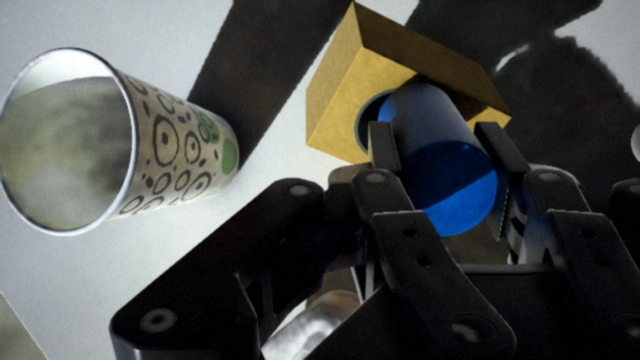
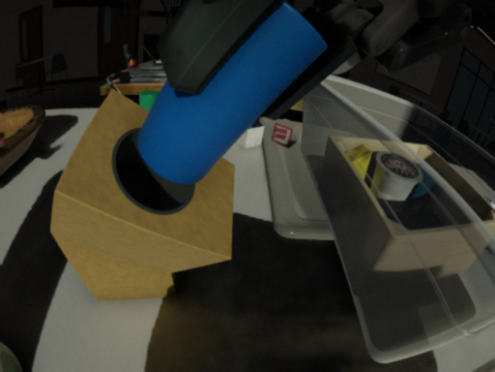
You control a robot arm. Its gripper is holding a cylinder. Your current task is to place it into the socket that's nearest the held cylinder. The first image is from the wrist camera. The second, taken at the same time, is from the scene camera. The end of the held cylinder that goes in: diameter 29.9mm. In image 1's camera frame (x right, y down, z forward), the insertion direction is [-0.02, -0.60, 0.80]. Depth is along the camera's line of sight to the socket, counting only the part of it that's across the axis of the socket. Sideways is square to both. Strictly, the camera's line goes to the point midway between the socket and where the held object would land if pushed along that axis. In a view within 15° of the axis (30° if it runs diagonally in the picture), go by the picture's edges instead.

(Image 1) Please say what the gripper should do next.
Tilt the cylinder's rear end 11.3 deg away from the viewer, pivoting on its leading end. Shift the cylinder 7.5 mm to the left and 2.8 mm away from the viewer. Then slide it straight in.
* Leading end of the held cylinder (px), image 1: (416, 121)
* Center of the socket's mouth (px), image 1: (397, 127)
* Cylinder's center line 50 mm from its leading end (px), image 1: (441, 176)
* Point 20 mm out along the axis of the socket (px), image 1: (405, 156)
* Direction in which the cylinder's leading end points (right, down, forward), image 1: [0.02, -0.43, 0.90]
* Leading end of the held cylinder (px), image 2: (173, 151)
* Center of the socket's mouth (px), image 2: (156, 168)
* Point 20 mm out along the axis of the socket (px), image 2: (188, 138)
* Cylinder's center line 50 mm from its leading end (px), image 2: (263, 37)
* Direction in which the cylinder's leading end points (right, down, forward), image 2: [-0.63, 0.55, 0.55]
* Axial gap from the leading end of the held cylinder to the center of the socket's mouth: 3.9 mm
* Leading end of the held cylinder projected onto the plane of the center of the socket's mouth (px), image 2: (168, 156)
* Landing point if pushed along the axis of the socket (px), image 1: (414, 115)
